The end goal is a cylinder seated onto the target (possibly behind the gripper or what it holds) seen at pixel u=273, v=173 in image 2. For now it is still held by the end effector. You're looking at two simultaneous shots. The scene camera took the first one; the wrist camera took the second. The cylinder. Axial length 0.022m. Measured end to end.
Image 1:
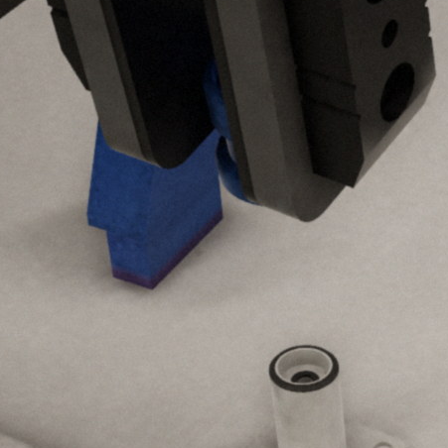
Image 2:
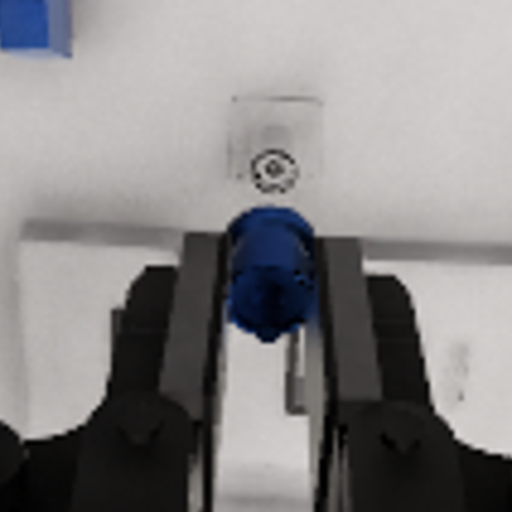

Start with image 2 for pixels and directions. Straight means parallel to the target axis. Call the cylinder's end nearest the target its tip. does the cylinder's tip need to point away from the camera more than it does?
yes
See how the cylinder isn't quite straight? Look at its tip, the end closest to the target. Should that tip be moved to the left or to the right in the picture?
Right
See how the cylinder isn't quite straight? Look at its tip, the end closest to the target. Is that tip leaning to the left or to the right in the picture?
Left
